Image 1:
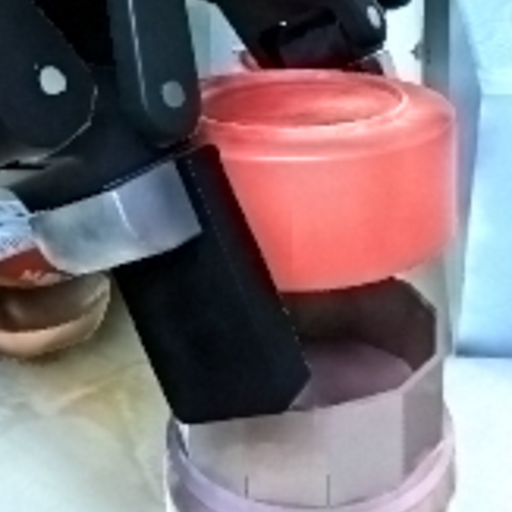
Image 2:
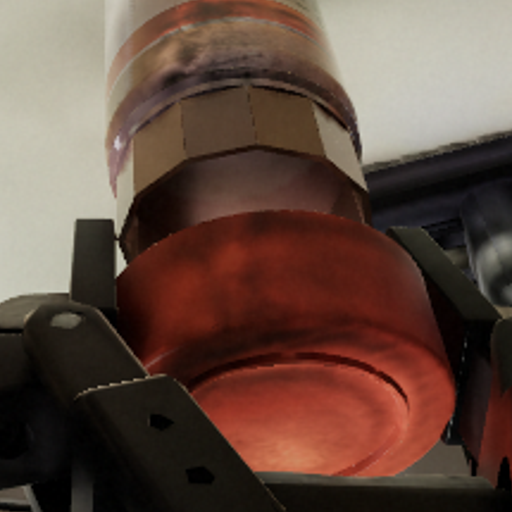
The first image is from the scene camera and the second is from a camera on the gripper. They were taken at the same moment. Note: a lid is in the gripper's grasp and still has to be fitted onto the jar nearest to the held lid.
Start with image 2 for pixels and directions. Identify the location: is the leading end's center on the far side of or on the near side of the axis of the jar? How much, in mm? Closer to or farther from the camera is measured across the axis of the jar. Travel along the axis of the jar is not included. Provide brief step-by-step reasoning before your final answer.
Image 2: leading end at (260, 321), jar at (245, 239)
Image 1: leading end at (294, 213), jar at (308, 323)
Let g be the gap along the axis, d the offset away from image 2's camera, and s the offset to the right in image 2
s ≈ 0.3 mm
In image 2 it looks 14.0 mm out along the axis: 0.75 g + 0.66 d = 14.0
In image 1 it looks -2.3 mm across the axis (right is positive): 0.97 d + 0.22 s = -2.3
Solving: g = 20.8 mm, d = -2.4 mm
Answer: near side, 2.4 mm

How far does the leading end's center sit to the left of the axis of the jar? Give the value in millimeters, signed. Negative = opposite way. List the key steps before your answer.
Leading end at (260, 321), jar at (245, 239)
Gap along the axis ≈ 20.8 mm
Pushed straight on, it lands at (245, 230)
Its miss has a component of 1.8 px right
Scale that way ≈ 5.32 px/mm
Offset = 1.8 / 5.32 = 0.3 mm
Answer: -0.3
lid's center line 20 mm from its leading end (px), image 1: (292, 101)
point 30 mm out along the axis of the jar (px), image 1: (306, 164)
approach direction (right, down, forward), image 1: [0.02, 0.97, 0.23]
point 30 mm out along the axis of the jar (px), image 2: (267, 376)
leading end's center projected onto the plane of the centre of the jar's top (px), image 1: (295, 321)
